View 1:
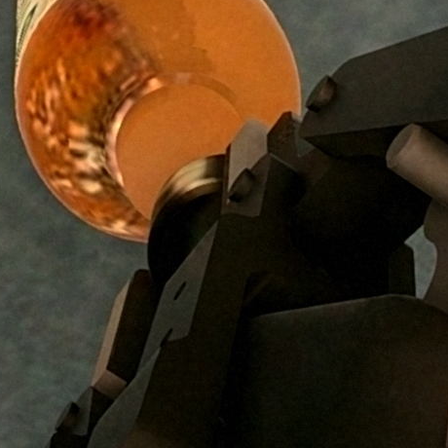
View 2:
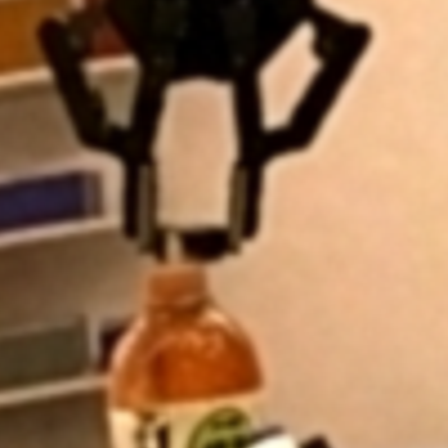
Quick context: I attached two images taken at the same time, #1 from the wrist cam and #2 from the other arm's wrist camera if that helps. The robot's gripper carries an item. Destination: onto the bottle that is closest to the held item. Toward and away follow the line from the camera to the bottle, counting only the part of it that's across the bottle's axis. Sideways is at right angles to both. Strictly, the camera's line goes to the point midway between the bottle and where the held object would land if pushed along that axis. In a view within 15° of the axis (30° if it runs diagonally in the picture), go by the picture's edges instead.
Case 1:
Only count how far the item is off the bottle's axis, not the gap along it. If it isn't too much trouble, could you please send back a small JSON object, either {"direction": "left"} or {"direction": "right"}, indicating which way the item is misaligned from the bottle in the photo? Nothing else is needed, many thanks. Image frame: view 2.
{"direction": "right"}

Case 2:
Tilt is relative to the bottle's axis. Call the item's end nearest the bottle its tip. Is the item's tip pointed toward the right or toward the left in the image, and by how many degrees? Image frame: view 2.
Toward the left, 6°

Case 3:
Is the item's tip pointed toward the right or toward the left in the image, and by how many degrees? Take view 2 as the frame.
Toward the left, 6°

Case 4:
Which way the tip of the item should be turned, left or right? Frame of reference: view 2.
It should be turned to the right.

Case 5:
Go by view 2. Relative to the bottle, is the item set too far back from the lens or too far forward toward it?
Too far back from the lens, 12.2 mm.

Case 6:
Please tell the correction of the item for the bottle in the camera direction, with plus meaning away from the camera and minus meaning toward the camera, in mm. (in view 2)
-12.2 mm

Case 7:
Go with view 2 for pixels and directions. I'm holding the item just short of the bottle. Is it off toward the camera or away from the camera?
It's off away from the camera.

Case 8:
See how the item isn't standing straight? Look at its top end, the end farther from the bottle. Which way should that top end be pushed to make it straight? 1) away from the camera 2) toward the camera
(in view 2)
1
